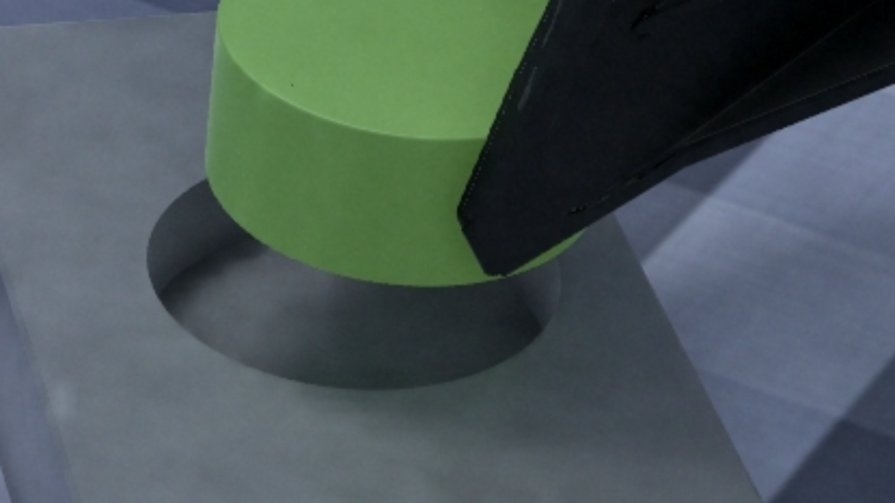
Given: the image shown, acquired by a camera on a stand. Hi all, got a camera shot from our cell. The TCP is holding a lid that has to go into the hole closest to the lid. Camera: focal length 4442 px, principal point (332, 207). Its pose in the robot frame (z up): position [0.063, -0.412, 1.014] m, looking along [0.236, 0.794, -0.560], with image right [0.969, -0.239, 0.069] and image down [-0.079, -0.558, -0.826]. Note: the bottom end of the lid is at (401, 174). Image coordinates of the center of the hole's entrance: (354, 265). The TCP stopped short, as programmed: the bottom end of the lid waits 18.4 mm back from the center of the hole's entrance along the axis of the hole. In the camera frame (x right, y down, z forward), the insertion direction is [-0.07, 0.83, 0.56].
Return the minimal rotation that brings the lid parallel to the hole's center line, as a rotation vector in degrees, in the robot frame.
[0, -1, 0]
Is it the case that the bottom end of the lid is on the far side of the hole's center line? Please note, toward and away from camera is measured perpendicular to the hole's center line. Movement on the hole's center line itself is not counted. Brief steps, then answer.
Lower end at (401, 174), hole at (354, 265)
Gap along the axis ≈ 18.4 mm
Pushed straight in, it lands at (390, 293)
Its miss has a component of 24.6 px towards the camera
Scale that way ≈ 4.46 px/mm
Offset = 24.6 / 4.46 = 5.5 mm
Answer: no
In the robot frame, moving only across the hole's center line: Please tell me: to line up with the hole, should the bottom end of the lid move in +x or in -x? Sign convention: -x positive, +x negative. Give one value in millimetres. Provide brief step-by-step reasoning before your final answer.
Move right ≈ -5.0 mm, along [0.95, -0.30, 0.00]
Move away from the camera ≈ 5.5 mm, along [0.30, 0.95, 0.00]
x: -5.0 × 0.95 + 5.5 × 0.3 = -3.1 mm
Answer: 3.1
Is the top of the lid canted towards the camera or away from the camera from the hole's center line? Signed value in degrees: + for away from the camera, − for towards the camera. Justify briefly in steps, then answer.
Lower end at (401, 174)
20 mm back along its center line: (416, 39)
If it were straight, that would be at (414, 39)
The difference has a component of 0.8 px away from the camera
At about 4.28 px/mm, that's 0.8 / 4.28 = 0.2 mm
Its top leans asin(0.2 / 20) = 1° that way, so its lower end points towards the camera
Answer: 1
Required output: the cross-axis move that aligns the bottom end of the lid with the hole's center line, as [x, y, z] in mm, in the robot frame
[-3.1, 6.7, 0.0]
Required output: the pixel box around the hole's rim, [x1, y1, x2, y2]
[146, 151, 560, 389]
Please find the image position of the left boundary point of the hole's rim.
(147, 247)
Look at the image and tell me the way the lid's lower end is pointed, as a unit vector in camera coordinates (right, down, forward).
[-0.09, 0.83, 0.55]
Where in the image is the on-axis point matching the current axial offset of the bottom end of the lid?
(364, 147)
